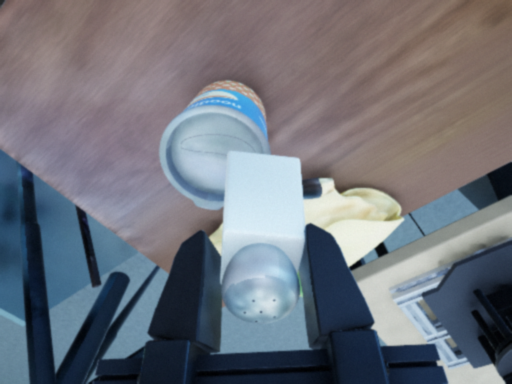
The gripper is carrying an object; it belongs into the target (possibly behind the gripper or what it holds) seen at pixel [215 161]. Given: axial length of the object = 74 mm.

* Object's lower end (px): [259, 185]
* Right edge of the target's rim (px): [263, 168]
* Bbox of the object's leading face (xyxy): [223, 149, 300, 217]
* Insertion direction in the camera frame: [0.01, -0.54, 0.84]
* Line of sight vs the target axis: 28°
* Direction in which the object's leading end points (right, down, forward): [0.01, -0.53, 0.85]
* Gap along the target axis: 29.5 mm
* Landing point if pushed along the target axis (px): [259, 159]

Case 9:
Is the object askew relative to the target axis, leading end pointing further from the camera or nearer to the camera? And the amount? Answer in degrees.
0°

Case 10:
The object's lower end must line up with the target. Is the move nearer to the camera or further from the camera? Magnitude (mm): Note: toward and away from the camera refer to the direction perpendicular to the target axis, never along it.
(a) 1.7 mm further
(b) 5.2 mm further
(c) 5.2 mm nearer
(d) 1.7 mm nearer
b

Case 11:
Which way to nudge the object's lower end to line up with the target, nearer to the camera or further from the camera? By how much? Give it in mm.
Further, 5.2 mm

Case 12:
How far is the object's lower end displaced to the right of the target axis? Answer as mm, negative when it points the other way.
26.0

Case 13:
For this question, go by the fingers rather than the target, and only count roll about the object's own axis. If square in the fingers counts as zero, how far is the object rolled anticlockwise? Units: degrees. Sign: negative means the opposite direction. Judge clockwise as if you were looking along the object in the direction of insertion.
-12
